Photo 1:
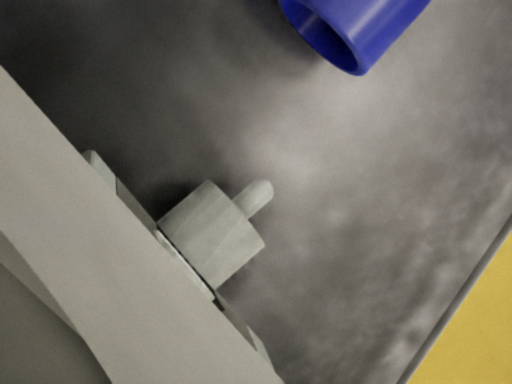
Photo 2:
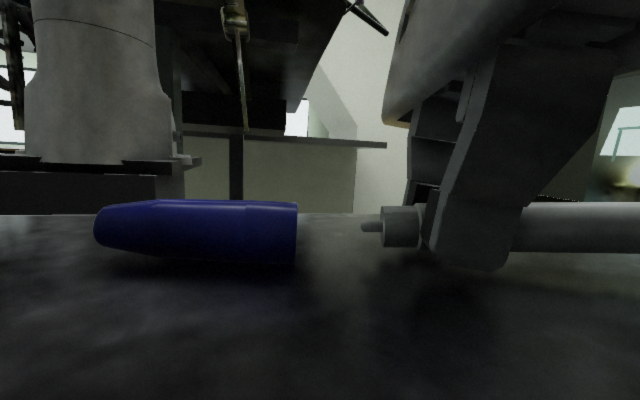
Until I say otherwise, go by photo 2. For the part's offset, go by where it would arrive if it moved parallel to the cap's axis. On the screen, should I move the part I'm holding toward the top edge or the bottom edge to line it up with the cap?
bottom
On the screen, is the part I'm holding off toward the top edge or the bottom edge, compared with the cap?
top
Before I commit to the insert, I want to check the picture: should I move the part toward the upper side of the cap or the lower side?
Move it toward the lower side in the picture.
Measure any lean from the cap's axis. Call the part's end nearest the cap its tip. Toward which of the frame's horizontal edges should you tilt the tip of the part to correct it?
Toward the top edge
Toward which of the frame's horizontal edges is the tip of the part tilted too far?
Toward the bottom edge
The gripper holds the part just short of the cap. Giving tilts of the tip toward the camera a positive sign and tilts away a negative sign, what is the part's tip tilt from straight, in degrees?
-11°
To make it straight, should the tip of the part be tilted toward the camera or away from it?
The tip should be tilted 11° toward the camera.
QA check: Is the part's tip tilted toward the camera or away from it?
The tip is tilted 11° away from the camera.
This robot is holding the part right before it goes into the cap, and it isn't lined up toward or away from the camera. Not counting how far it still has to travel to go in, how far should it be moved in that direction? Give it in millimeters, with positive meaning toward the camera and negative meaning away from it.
+10.0 mm
